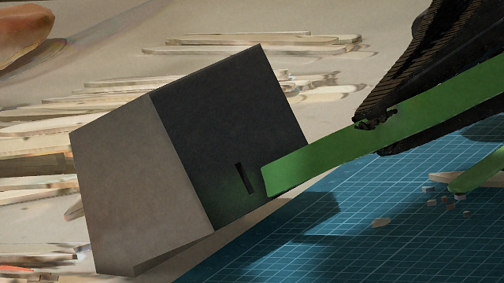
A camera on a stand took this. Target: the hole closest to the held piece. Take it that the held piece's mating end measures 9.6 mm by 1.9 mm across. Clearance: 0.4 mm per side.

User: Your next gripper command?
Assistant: Twist the held piece 15° anticlockwise, as seen from its back end. Move the held piece 4 mm toward the top of the picture and 6 mm toward the viewer. Then push it straight in.
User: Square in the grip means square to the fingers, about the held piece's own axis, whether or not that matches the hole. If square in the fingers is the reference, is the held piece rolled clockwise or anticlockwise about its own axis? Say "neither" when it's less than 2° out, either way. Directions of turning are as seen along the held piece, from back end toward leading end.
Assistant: clockwise
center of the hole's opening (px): (244, 178)
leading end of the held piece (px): (265, 182)
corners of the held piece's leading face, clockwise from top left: (259, 168), (263, 167), (272, 197), (267, 197)
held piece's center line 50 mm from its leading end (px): (382, 128)
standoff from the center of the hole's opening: 2 mm
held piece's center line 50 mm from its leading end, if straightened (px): (384, 130)
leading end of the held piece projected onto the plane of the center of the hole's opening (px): (262, 184)
